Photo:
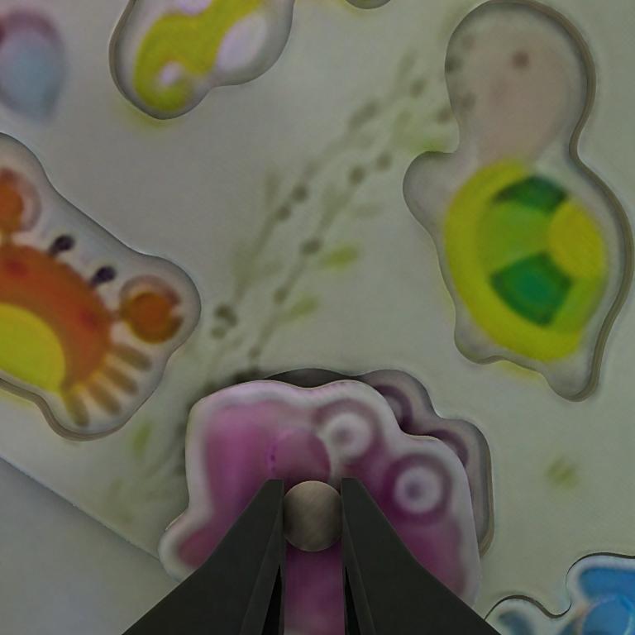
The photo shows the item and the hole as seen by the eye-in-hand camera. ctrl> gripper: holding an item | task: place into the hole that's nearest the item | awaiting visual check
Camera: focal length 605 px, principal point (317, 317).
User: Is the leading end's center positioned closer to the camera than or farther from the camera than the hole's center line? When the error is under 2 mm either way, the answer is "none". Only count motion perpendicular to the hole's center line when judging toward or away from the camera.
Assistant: Closer
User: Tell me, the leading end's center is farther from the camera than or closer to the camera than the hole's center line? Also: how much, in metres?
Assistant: Closer, 0.0030 m
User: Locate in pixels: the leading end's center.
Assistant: (322, 514)
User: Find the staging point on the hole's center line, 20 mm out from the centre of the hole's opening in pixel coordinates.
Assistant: (374, 539)
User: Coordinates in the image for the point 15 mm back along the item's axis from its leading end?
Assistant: (325, 542)
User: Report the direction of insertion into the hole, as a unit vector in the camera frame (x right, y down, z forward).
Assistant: [-0.06, -0.24, 0.97]
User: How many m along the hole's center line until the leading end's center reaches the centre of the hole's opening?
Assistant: 0.0133 m
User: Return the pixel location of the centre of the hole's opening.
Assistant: (361, 485)
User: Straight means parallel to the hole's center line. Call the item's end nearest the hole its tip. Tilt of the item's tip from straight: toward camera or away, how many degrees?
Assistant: Away, 14.4°
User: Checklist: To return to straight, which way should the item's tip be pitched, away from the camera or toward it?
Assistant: The tip should be pitched 14.4° toward the camera.
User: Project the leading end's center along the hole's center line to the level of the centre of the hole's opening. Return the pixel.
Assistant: (318, 480)
